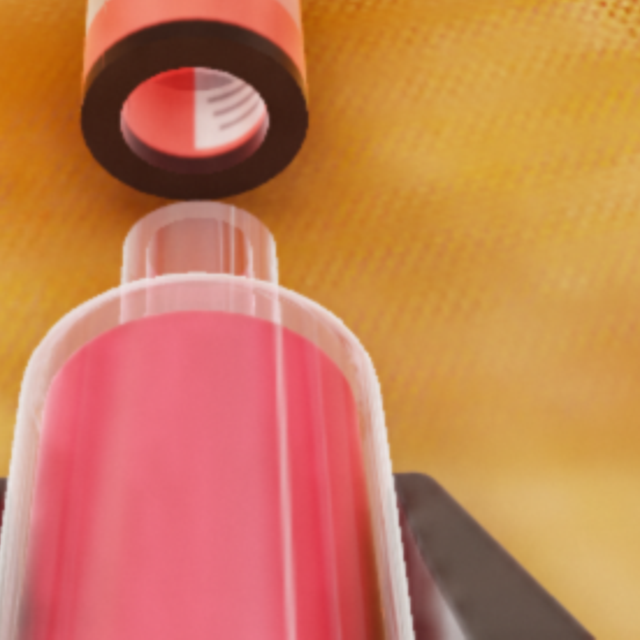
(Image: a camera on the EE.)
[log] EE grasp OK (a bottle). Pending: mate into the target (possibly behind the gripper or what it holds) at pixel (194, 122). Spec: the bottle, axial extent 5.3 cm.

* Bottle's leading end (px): (199, 253)
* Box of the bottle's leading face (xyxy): [123, 200, 275, 302]
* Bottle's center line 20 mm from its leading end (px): (200, 453)
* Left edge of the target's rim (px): (120, 123)
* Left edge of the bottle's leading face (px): (123, 253)
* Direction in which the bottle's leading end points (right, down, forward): [0.01, -0.67, 0.74]
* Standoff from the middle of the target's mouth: 0.0177 m
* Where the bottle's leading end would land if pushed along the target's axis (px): (198, 110)

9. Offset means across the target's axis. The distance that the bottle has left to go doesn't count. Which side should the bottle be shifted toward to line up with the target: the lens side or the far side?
the far side

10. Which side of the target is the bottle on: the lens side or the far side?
the lens side
